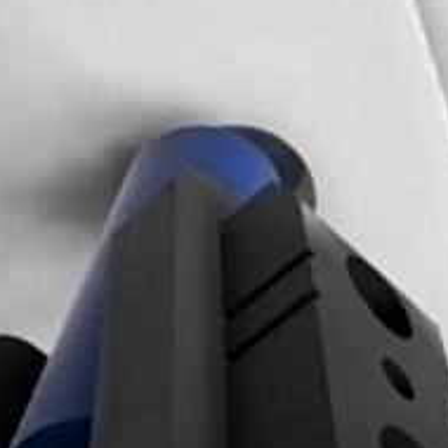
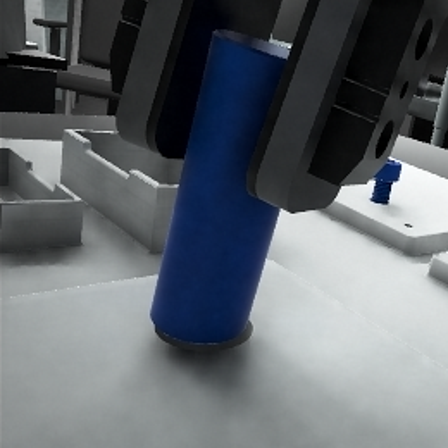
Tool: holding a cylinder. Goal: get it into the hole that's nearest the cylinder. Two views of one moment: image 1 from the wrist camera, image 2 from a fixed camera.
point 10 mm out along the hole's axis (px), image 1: (235, 242)
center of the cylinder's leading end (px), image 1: (204, 198)
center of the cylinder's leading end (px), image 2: (200, 318)
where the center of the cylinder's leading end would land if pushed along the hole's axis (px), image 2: (197, 335)
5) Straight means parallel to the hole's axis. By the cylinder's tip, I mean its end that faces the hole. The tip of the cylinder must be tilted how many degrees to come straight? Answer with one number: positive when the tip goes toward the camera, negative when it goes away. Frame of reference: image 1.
-4°
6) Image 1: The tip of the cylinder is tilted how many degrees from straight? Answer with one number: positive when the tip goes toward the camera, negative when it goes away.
+4°
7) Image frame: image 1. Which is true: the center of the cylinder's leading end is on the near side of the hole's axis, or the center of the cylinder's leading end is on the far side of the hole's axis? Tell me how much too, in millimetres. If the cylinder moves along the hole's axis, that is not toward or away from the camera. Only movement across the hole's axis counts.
1.9 mm to the near side
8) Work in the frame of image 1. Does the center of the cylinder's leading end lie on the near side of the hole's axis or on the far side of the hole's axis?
near side
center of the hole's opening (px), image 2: (205, 325)
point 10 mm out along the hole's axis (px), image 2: (212, 277)
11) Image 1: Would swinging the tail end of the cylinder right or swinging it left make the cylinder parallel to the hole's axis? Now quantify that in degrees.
6° right
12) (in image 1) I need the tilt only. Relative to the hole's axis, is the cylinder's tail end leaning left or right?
left
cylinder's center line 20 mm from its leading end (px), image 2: (225, 218)
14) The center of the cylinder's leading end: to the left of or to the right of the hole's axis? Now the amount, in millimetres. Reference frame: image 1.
3.1 mm left
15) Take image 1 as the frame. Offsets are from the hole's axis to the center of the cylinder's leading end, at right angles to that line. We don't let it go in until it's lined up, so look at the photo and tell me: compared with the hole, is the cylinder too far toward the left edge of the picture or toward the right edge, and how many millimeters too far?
Toward the left edge, 3.1 mm
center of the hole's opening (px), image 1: (234, 203)
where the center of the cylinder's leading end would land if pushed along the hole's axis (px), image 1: (204, 186)
